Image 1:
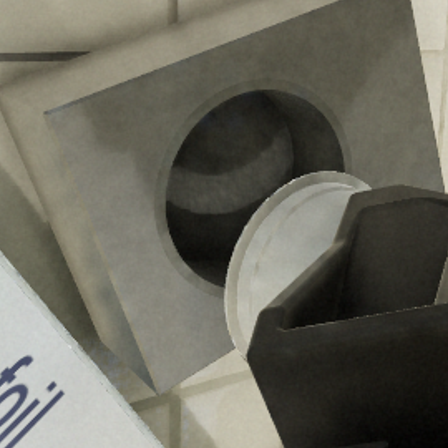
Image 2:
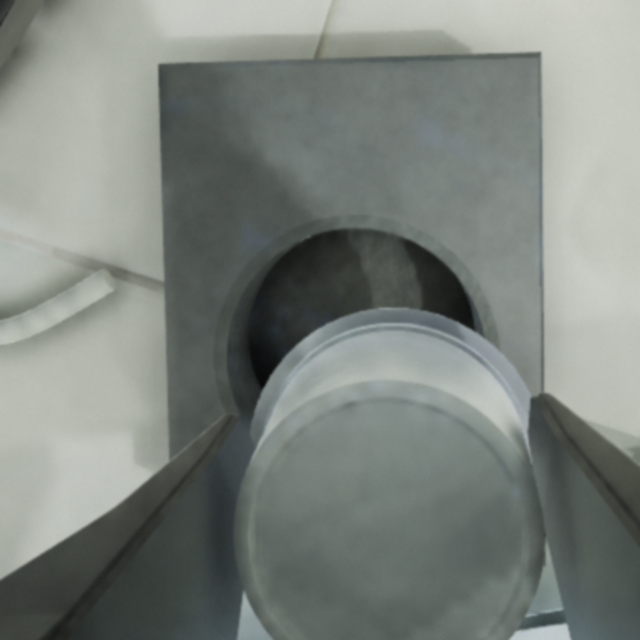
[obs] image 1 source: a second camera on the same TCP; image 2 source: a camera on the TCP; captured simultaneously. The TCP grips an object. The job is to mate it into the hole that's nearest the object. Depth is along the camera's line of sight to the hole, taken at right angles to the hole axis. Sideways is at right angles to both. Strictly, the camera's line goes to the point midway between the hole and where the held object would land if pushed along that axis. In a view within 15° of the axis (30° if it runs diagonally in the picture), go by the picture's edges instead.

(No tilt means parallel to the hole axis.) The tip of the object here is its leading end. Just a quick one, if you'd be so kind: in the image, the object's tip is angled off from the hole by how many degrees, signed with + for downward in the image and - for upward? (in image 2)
+5°
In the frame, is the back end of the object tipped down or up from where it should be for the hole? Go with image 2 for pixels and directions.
up
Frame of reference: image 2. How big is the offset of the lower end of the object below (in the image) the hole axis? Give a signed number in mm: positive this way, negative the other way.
+10
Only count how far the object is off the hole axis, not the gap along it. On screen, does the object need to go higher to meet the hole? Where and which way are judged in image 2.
Yes
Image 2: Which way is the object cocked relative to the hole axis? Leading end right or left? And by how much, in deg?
1 degree right
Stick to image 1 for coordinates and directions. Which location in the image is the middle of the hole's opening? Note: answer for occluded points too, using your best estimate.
(262, 192)
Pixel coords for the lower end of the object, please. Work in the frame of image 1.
(316, 277)
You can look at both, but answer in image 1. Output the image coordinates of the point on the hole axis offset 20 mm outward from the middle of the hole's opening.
(303, 209)
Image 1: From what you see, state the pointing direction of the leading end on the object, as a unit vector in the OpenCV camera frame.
[-0.70, -0.18, 0.69]
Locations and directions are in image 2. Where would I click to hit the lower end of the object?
(394, 456)
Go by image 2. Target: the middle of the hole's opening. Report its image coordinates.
(355, 358)
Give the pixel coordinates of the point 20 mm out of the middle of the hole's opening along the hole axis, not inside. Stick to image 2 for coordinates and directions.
(350, 377)
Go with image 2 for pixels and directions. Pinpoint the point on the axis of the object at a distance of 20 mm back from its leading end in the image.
(391, 484)
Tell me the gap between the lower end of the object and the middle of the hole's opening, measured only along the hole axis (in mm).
37
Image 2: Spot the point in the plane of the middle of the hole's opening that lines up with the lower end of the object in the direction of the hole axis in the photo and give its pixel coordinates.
(395, 406)
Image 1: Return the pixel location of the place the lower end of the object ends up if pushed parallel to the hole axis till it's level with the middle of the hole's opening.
(238, 235)
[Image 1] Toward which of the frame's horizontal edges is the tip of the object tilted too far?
Toward the bottom edge
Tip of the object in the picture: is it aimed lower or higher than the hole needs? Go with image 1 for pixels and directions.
lower
